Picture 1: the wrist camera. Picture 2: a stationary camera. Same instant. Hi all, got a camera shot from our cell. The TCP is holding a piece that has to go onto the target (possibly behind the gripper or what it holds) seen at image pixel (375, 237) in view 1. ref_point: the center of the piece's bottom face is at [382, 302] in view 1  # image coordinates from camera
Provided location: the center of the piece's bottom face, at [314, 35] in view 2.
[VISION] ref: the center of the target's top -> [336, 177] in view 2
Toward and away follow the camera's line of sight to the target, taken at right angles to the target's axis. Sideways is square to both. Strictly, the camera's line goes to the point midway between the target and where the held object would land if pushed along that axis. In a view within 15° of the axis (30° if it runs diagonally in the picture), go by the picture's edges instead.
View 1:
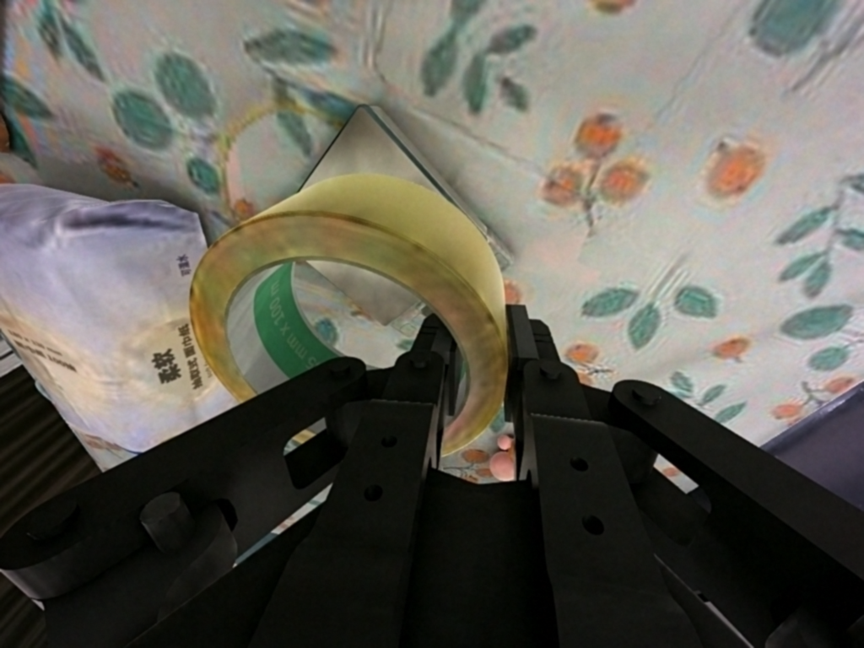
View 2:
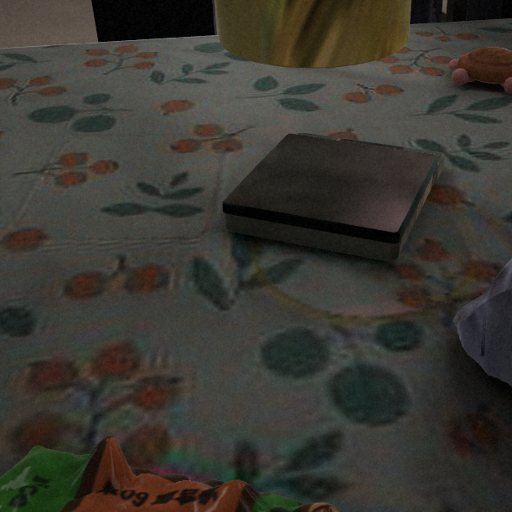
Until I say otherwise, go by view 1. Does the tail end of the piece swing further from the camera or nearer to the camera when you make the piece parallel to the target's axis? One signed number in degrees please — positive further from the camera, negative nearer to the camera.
+0.3
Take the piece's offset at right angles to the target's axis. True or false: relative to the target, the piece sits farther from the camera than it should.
False
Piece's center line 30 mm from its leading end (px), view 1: [358, 347]
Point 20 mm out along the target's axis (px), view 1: [365, 251]
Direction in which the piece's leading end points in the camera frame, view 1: [0.15, -0.57, 0.80]
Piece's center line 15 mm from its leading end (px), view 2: [313, 7]
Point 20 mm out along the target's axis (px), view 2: [336, 144]
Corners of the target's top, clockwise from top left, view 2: [287, 131], [440, 154], [399, 234], [219, 202]
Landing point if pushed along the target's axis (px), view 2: [314, 160]
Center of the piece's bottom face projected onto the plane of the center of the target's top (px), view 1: [414, 236]
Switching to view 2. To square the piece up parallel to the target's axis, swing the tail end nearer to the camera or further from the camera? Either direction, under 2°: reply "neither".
neither
